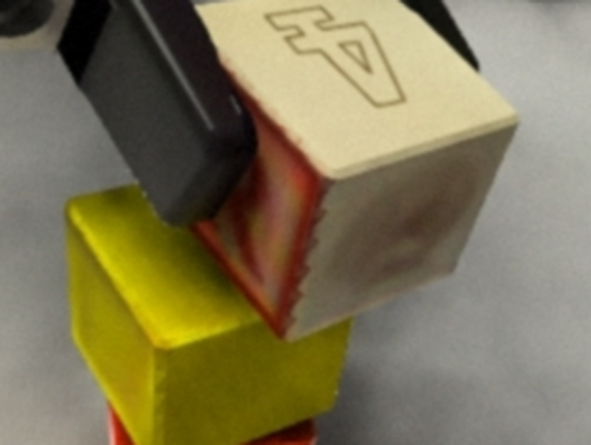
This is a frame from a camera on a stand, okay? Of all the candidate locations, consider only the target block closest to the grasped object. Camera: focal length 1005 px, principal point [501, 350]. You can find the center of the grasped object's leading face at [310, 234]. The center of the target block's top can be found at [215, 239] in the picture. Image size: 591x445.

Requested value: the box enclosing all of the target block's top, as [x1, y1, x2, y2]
[58, 152, 369, 348]
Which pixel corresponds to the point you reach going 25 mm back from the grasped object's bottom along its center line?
[350, 87]
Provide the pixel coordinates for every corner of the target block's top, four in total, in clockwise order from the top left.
[58, 194], [262, 152], [369, 283], [158, 348]
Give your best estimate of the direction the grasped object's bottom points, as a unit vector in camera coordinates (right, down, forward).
[-0.33, 0.61, 0.72]
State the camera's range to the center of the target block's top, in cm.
14.3 cm
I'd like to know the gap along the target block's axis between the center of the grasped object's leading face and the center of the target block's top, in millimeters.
4 mm
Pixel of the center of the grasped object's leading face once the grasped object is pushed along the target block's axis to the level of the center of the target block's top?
[307, 254]
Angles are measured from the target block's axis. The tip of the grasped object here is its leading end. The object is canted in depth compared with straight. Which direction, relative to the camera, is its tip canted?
Away from the camera
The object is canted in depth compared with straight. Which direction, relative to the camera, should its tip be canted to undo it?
Toward the camera
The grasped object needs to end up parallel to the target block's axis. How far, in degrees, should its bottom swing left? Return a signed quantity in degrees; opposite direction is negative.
-4
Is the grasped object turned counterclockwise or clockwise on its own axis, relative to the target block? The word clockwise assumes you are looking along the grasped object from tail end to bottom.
Counterclockwise
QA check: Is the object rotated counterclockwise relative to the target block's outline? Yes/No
Yes
